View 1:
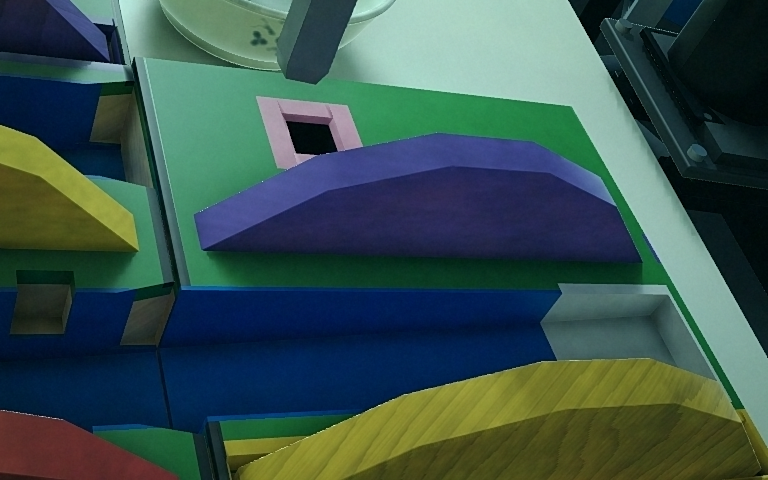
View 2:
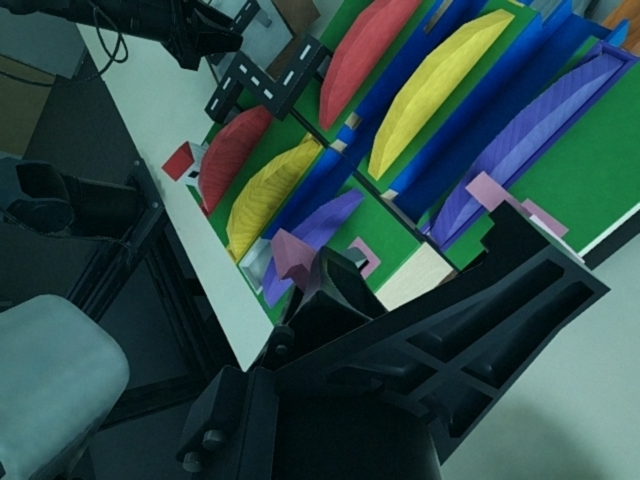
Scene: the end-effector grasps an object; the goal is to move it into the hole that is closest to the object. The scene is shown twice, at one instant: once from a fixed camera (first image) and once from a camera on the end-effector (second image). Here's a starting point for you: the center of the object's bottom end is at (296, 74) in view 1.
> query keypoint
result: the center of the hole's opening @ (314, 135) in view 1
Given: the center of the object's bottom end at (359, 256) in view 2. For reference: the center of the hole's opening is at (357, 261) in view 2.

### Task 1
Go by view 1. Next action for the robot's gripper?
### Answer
Swing the object's rear end 12° closer to the camera, pivoting on its leading end. Move the object 0.0091 m right. Then slide it straight in.
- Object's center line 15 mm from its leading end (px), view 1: (319, 14)
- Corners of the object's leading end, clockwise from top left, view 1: (274, 61), (308, 68), (318, 87), (283, 80)
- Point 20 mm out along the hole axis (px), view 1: (342, 69)
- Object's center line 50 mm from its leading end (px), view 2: (317, 271)
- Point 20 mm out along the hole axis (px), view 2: (341, 260)
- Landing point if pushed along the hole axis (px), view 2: (369, 257)
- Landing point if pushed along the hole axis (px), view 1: (278, 119)
